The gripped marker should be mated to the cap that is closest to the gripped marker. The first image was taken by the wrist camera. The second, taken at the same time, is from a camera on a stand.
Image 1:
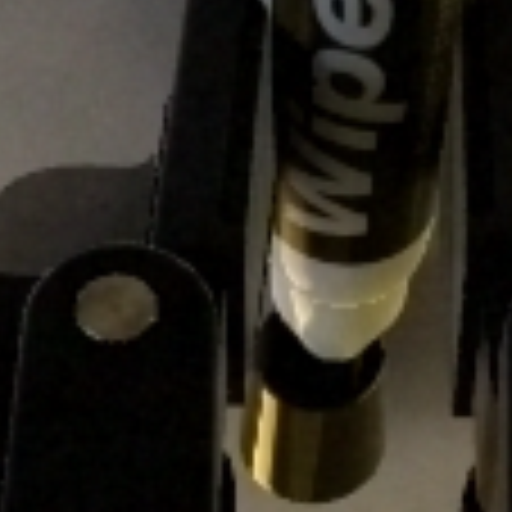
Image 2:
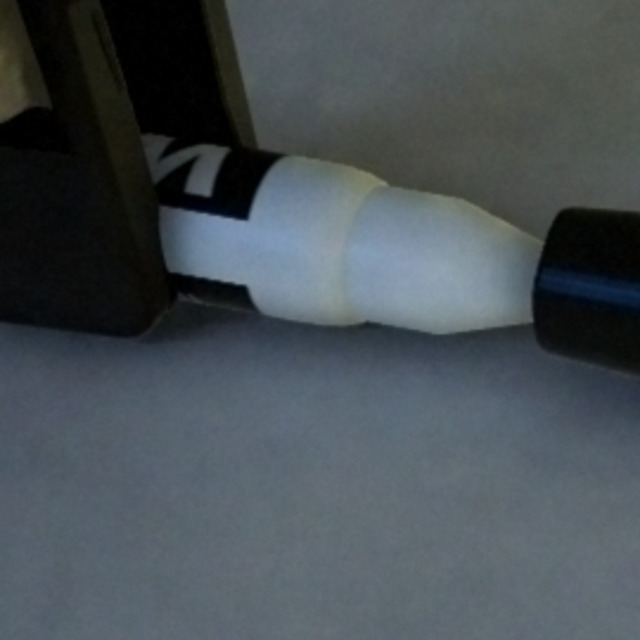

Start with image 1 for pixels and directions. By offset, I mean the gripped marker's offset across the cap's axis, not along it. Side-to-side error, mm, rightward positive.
1.6 mm
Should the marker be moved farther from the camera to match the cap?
No
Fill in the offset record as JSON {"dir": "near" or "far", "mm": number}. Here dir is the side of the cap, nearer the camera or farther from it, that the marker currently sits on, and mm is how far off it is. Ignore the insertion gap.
{"dir": "far", "mm": 1.9}
